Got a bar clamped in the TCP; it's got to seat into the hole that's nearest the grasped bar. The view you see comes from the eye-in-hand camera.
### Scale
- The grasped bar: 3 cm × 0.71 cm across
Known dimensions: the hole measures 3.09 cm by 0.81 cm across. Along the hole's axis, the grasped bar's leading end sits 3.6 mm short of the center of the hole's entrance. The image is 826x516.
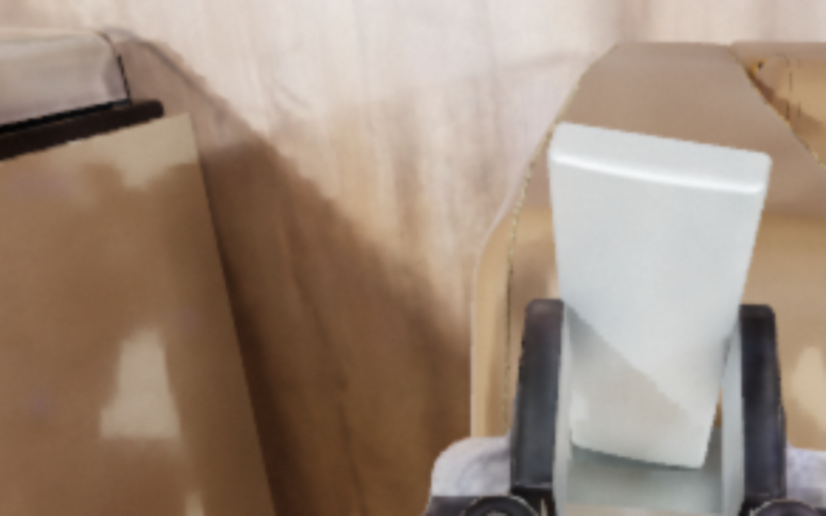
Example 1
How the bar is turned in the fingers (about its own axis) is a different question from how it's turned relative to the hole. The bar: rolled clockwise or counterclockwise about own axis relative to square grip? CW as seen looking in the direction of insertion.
Clockwise
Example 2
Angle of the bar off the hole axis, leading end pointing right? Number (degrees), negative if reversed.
0
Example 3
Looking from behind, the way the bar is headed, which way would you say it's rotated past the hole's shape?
Clockwise.
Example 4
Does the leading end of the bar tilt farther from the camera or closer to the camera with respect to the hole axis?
Farther
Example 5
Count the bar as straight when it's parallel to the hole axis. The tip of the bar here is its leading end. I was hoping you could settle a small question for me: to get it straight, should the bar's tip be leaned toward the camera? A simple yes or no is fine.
Yes
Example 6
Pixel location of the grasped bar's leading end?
(638, 447)
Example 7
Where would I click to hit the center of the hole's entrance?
(634, 454)
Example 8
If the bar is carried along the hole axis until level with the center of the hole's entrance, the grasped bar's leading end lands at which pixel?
(637, 456)
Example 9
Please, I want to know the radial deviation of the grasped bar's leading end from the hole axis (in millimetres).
1
